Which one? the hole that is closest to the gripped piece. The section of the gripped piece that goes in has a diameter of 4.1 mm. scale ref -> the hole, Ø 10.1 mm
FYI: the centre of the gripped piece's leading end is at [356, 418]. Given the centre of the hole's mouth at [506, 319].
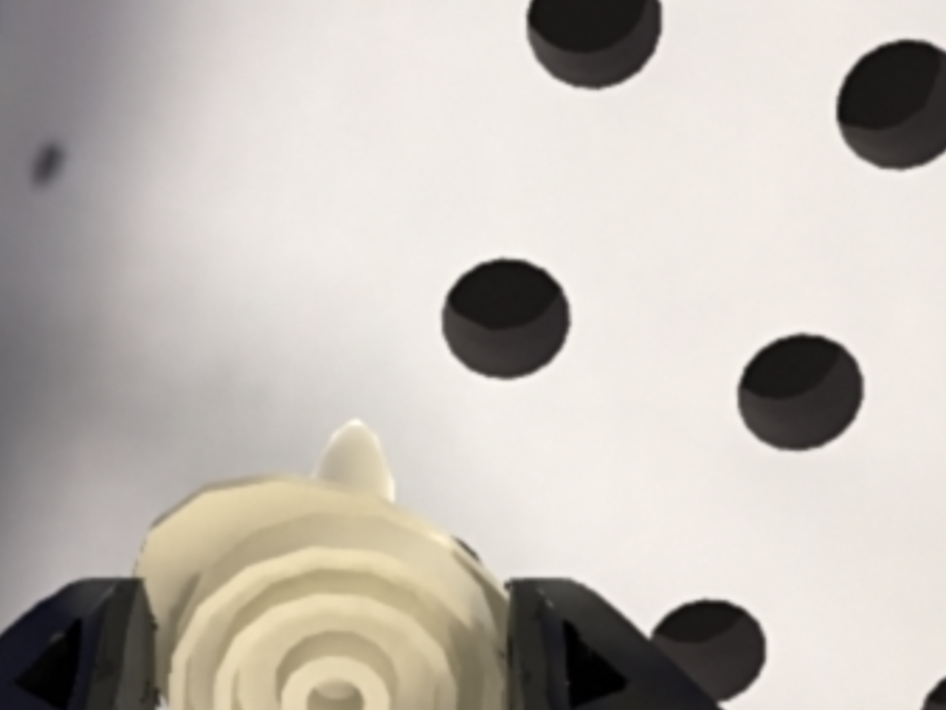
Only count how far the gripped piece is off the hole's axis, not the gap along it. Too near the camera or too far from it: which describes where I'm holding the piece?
Too near the camera.
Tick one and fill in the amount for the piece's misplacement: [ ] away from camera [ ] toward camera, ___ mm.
Toward camera, 5.5 mm
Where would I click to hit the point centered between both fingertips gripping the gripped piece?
[330, 613]
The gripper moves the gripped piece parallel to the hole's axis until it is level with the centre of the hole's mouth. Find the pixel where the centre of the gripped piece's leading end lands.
[364, 257]
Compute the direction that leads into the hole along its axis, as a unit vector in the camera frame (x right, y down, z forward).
[-0.02, -0.42, 0.91]
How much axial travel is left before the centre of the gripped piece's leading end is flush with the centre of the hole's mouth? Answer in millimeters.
32.0 mm
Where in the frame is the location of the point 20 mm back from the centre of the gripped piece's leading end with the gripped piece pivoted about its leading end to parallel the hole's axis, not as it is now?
[349, 554]
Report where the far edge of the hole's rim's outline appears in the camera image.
[507, 380]
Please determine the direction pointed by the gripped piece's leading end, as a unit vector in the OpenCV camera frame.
[-0.01, -0.40, 0.92]
